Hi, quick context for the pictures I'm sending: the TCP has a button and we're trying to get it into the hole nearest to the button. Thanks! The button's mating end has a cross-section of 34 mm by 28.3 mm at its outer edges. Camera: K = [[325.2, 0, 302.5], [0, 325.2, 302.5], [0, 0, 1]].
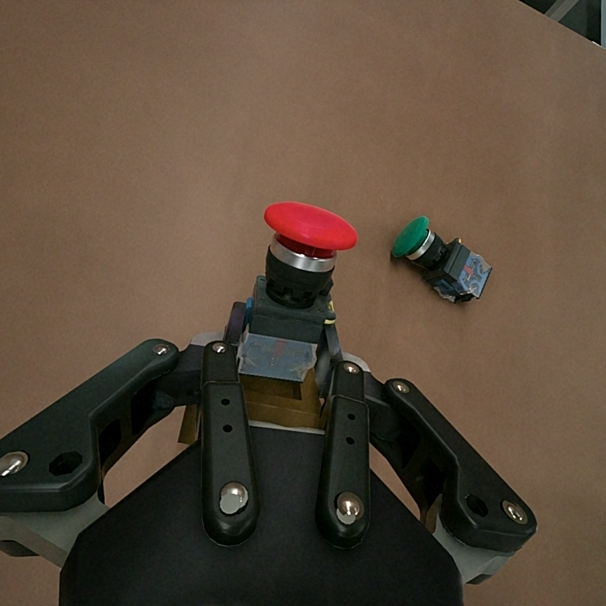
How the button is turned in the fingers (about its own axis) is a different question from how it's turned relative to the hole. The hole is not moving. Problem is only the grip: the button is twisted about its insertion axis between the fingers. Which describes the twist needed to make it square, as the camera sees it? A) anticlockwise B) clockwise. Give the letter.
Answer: B
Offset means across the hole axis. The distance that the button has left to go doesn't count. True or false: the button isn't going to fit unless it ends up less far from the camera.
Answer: False
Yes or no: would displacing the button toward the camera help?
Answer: No
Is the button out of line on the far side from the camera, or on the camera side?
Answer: On the camera side, 2.6 mm.
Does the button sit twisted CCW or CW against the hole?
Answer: It sits twisted 3.0° CCW.
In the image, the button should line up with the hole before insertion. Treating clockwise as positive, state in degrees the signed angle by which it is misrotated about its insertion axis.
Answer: -3.0°
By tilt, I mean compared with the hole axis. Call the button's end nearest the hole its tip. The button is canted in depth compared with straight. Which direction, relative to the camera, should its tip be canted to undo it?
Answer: Toward the camera
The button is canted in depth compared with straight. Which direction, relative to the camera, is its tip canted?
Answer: Away from the camera
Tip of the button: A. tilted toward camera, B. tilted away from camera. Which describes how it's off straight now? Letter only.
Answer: B
